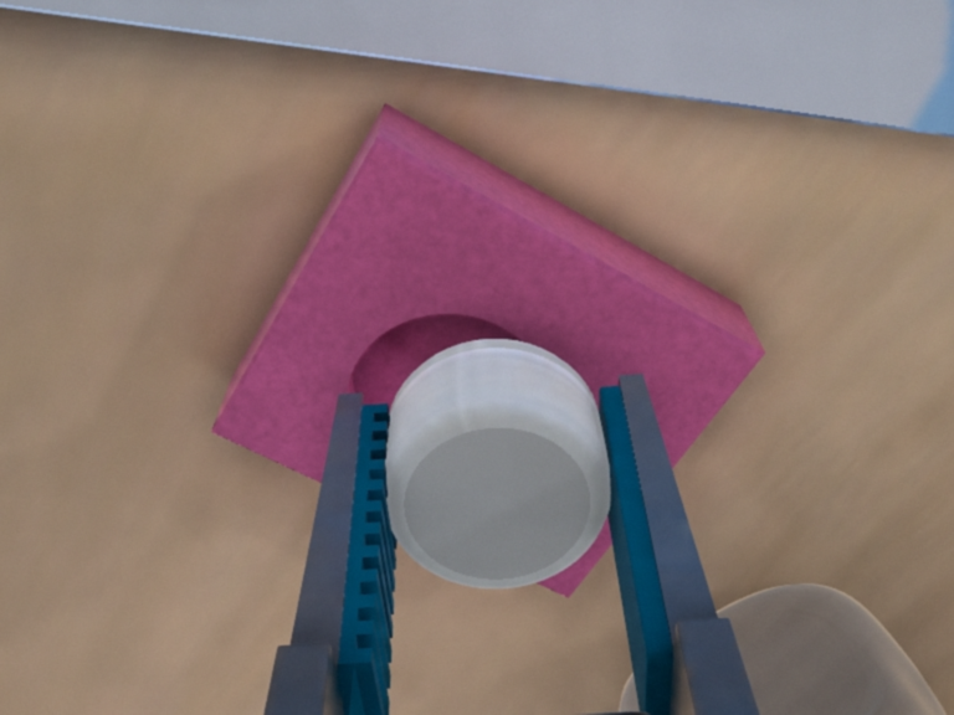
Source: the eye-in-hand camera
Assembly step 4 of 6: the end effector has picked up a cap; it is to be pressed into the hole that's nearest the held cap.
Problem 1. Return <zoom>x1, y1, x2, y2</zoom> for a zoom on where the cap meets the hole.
<zoom>170, 200, 670, 700</zoom>
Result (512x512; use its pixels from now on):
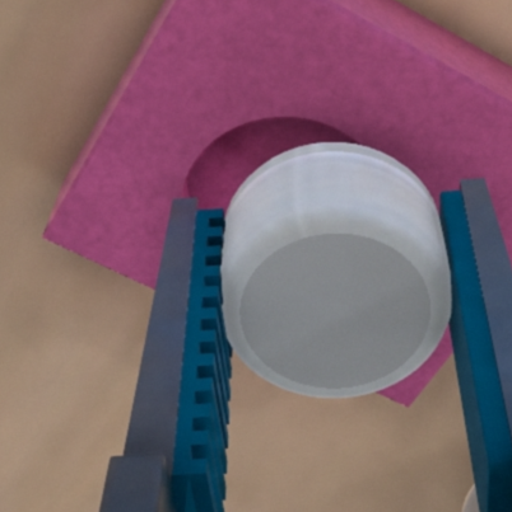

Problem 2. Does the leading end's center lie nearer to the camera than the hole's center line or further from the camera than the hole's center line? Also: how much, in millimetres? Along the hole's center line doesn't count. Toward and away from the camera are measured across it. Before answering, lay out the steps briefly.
Leading end at [331, 229], hole at [285, 210]
Gap along the axis ≈ 16.3 mm
Pushed straight in, it lands at [328, 177]
Its miss has a component of 31.8 px nearer to the camera
Scale that way ≈ 5.2 px/mm
Offset = 31.8 / 5.2 = 6.1 mm
Answer: Nearer, 6.1 mm

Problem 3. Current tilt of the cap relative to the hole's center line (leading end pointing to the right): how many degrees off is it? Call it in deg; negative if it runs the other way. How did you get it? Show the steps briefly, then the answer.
Leading end at [331, 229]
20 mm back along its center line: [335, 306]
If it were straight, that would be at [335, 305]
The difference has a component of 0.2 px to the left
At about 7.28 px/mm, that's 0.2 / 7.28 = 0.0 mm
Its rear end leans asin(0.0 / 20) = 0° that way
Answer: 0

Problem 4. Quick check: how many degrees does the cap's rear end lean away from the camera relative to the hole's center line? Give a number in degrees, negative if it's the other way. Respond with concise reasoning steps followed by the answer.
Leading end at [331, 229]
20 mm back along its center line: [335, 306]
If it were straight, that would be at [335, 305]
The difference has a component of 1.3 px further from the camera
At about 5.97 px/mm, that's 1.3 / 5.97 = 0.2 mm
Its rear end leans asin(0.2 / 20) = 1° that way, so its leading end points nearer to the camera
Answer: 1

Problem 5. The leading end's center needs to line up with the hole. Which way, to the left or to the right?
Left

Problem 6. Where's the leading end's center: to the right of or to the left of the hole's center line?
Right
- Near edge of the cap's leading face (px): [331, 137]
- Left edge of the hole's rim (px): [180, 211]
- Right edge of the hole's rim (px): [389, 208]
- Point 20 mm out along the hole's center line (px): [283, 276]
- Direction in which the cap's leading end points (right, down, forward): [-0.01, -0.48, 0.88]
